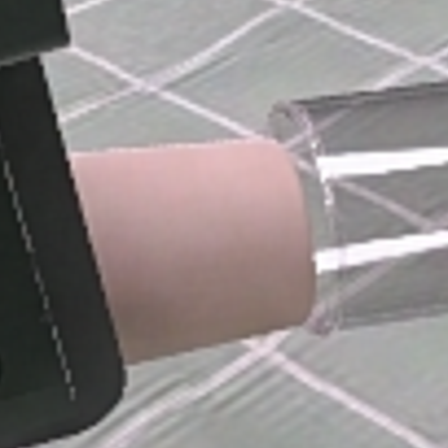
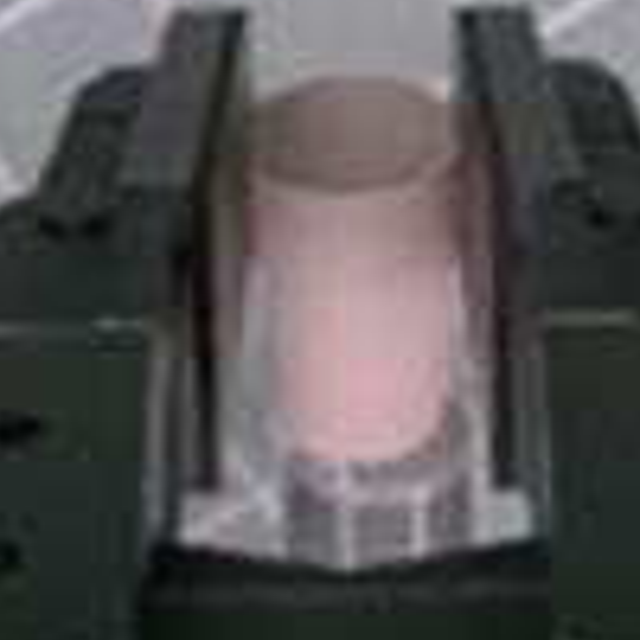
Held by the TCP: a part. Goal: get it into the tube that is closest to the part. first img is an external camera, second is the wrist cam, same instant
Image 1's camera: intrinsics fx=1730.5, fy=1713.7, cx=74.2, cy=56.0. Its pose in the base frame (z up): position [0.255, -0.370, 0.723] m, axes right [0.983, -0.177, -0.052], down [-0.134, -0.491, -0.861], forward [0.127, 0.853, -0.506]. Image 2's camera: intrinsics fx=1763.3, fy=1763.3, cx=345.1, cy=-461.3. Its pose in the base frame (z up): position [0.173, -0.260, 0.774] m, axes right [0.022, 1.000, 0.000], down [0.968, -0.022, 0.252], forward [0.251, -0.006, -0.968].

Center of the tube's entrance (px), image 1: (294, 219)
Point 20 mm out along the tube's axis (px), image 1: (53, 252)
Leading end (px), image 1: (290, 230)
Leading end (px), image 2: (358, 403)
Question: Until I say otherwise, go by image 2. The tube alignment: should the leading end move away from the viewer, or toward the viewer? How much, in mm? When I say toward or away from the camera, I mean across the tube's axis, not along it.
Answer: Away, 0.2 mm
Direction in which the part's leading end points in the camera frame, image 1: [0.98, -0.14, 0.12]
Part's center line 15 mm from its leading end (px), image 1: (108, 258)
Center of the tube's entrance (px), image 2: (378, 409)
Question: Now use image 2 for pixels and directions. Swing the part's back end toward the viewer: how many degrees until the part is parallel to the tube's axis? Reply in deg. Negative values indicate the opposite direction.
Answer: 1
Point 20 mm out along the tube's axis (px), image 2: (374, 218)
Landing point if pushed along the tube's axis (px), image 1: (301, 229)
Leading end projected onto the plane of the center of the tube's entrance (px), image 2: (359, 411)
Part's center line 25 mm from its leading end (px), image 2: (353, 158)
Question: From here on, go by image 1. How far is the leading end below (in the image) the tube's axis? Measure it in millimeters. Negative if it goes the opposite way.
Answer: 0.9
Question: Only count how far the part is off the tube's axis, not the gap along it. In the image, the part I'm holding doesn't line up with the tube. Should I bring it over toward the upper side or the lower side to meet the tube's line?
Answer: upper
